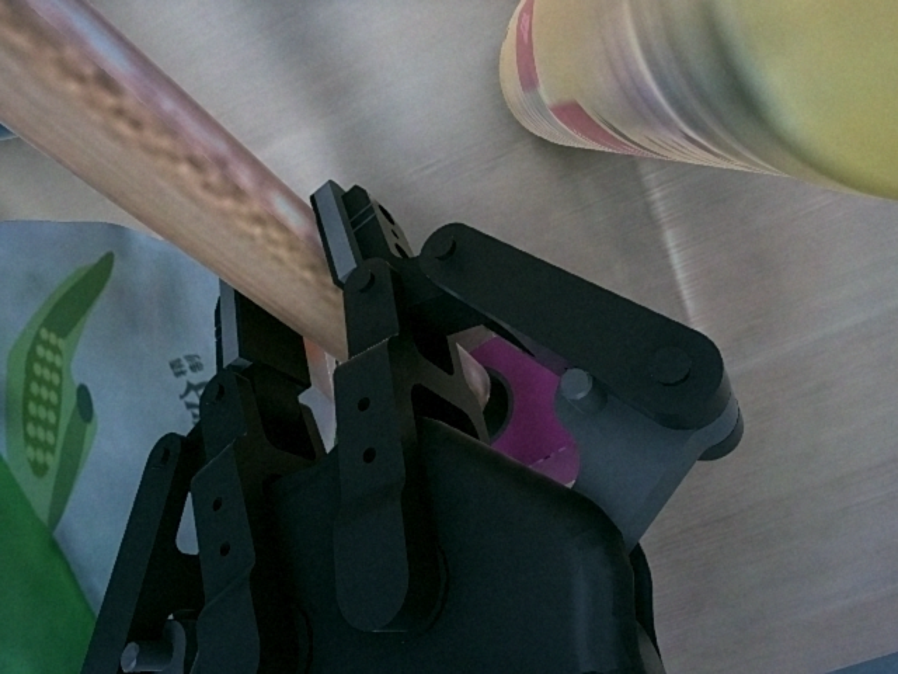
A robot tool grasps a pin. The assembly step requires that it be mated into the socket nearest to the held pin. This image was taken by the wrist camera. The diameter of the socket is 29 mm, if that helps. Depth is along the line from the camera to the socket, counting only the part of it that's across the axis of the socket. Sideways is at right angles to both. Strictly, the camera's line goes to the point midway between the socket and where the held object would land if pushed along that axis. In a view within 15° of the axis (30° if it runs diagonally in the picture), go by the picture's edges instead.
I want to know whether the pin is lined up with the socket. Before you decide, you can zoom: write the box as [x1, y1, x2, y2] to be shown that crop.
[230, 170, 550, 490]
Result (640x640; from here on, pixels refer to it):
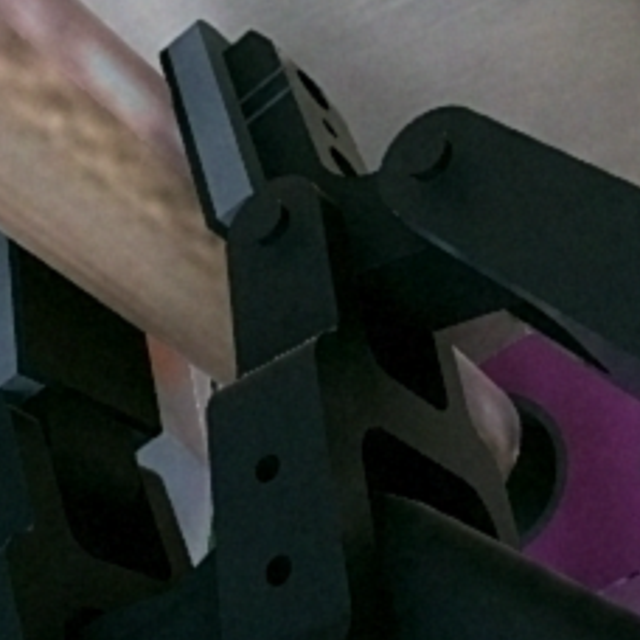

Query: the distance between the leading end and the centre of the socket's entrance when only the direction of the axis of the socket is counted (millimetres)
9.8 mm

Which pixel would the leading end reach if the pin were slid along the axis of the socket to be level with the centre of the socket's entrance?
[480, 473]

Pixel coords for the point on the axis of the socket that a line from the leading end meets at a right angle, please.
[458, 456]

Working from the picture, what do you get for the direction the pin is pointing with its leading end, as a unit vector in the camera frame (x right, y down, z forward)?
[0.56, 0.52, 0.65]

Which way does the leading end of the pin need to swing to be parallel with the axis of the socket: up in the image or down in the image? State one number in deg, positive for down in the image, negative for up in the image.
-1

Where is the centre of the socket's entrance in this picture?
[482, 475]

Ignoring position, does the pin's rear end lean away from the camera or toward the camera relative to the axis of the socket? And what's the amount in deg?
Away, 10 degrees

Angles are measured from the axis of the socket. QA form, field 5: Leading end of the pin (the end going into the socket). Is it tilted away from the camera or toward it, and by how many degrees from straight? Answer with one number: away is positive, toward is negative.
-10°

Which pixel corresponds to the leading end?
[456, 455]

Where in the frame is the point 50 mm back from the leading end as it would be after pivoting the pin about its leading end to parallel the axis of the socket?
[297, 331]

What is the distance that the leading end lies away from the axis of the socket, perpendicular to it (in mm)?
0.5 mm
